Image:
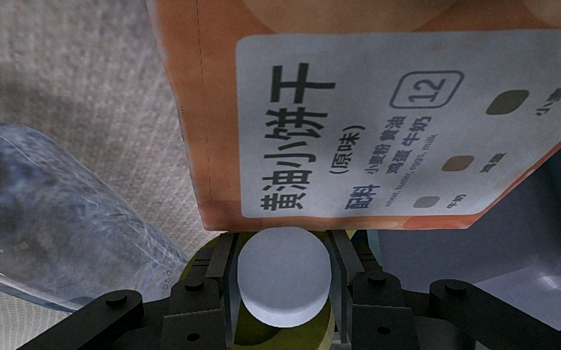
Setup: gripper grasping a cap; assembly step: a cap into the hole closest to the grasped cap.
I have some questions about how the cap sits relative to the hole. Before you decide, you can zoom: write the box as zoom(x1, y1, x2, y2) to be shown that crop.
zoom(120, 40, 430, 350)
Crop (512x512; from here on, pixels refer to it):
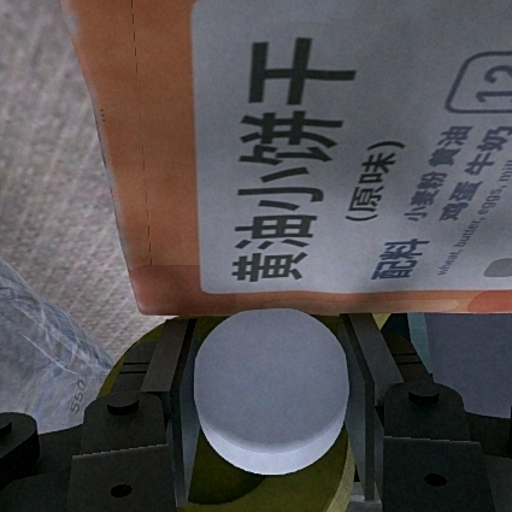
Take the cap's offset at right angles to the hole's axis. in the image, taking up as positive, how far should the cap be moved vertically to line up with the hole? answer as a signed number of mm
-2.2 mm
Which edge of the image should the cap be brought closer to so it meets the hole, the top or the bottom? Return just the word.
bottom
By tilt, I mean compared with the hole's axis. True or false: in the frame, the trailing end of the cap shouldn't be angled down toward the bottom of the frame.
False
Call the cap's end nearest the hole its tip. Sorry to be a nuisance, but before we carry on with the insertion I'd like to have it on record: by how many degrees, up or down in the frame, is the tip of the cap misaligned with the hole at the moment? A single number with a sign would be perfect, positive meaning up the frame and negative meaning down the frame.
-8°
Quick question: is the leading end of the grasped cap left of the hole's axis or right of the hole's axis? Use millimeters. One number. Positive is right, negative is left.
15.7
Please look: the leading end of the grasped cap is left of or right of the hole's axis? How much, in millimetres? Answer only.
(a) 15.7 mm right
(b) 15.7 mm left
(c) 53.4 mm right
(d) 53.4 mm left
a
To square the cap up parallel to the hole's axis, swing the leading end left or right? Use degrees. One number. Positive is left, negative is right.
-8
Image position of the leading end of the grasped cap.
[271, 402]
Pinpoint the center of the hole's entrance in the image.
[213, 430]
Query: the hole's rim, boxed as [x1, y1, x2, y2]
[145, 362, 283, 505]
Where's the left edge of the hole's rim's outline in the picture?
[145, 432]
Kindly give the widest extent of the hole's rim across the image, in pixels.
146 px
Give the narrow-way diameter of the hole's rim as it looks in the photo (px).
134 px
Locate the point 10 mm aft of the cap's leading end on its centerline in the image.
[271, 382]
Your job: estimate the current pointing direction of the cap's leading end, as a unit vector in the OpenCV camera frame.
[0.02, 0.61, 0.79]
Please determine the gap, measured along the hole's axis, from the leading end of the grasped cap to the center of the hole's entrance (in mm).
13.6 mm
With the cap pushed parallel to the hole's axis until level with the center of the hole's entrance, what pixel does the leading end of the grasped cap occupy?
[280, 418]
